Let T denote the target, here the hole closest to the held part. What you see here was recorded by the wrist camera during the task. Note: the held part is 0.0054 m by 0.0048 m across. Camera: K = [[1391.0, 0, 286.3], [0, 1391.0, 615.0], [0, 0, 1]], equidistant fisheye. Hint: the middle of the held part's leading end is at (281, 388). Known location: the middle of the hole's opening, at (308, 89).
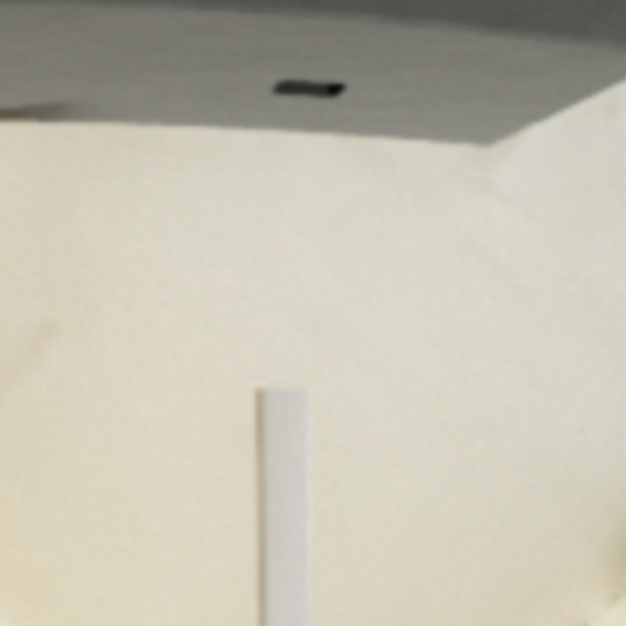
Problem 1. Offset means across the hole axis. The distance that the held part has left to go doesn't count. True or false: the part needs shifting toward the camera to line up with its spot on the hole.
False
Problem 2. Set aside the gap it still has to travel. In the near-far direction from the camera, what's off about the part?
It's too near the camera.
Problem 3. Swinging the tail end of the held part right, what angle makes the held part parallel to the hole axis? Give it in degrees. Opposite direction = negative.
-2
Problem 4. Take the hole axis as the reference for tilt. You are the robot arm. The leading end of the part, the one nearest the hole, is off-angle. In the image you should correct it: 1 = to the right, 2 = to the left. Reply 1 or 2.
1
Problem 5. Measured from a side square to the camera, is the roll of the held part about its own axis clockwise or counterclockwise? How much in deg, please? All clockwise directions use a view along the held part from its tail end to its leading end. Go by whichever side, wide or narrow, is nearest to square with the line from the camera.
Can't tell exactly from this view: probably between 16° clockwise and 16° counterclockwise. A closer look or another angle would help.
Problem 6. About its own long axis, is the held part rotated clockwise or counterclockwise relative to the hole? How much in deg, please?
Hard to tell from this view: probably between 21° clockwise and 12° counterclockwise. A closer look or another angle would help.
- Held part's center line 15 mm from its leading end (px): (283, 529)
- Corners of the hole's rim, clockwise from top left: (280, 80), (349, 84), (335, 97), (269, 93)
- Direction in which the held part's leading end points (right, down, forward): [-0.01, -0.99, -0.16]
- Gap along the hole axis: 34.3 mm
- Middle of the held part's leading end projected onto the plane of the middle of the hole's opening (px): (289, 73)
